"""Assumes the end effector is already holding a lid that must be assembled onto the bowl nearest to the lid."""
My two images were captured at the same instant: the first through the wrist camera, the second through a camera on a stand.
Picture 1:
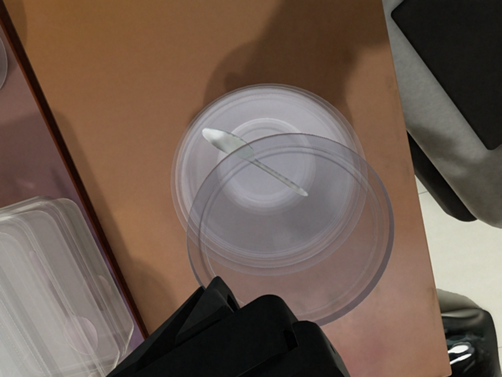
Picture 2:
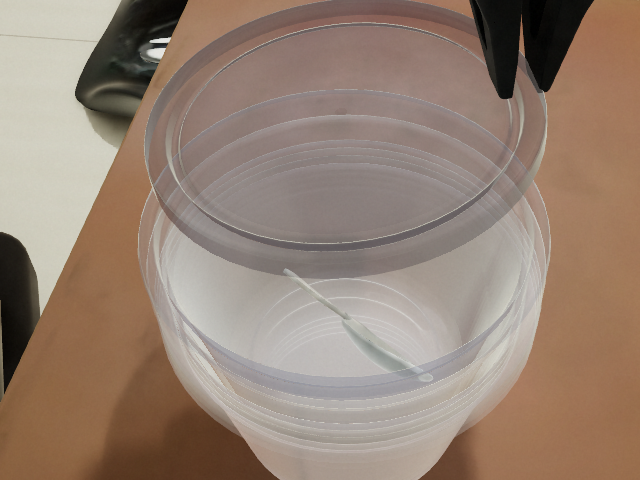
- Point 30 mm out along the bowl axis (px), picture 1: [270, 202]
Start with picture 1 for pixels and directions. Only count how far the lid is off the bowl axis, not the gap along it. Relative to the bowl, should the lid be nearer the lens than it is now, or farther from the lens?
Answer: Nearer
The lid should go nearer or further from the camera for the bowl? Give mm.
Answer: Nearer, 30 mm.
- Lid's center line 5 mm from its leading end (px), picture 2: [341, 114]
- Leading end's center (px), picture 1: [290, 236]
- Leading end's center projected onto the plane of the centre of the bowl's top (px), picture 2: [343, 143]
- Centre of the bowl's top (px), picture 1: [268, 188]
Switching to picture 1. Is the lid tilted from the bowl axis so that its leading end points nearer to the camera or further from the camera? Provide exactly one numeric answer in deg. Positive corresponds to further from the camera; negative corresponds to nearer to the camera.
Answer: +0.8
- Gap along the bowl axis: 7 mm
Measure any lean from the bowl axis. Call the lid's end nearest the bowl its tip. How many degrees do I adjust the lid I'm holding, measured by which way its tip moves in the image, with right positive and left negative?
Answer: 4.9°
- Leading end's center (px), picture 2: [343, 127]
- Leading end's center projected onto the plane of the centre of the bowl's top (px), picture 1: [288, 231]
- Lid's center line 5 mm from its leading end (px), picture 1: [291, 239]
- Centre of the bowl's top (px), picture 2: [342, 215]
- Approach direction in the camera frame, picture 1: [0.03, -0.24, 0.97]
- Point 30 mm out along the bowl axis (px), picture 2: [341, 135]
